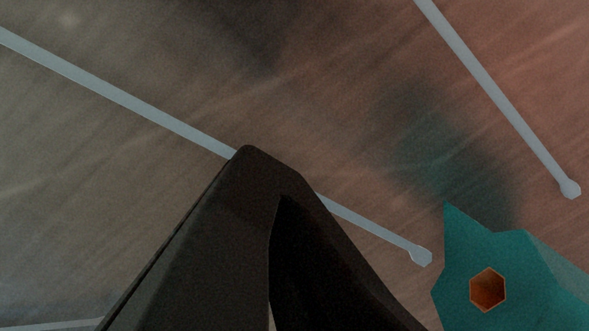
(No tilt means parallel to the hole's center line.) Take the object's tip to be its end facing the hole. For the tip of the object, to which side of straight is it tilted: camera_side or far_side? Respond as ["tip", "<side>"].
["tip", "far_side"]
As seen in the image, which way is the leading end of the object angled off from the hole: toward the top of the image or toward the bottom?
top
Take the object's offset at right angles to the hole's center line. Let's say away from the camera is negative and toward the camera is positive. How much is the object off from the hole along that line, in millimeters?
-16.2 mm
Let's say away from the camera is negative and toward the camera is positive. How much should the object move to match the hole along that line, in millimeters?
+16.2 mm
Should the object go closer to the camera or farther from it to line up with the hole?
Closer
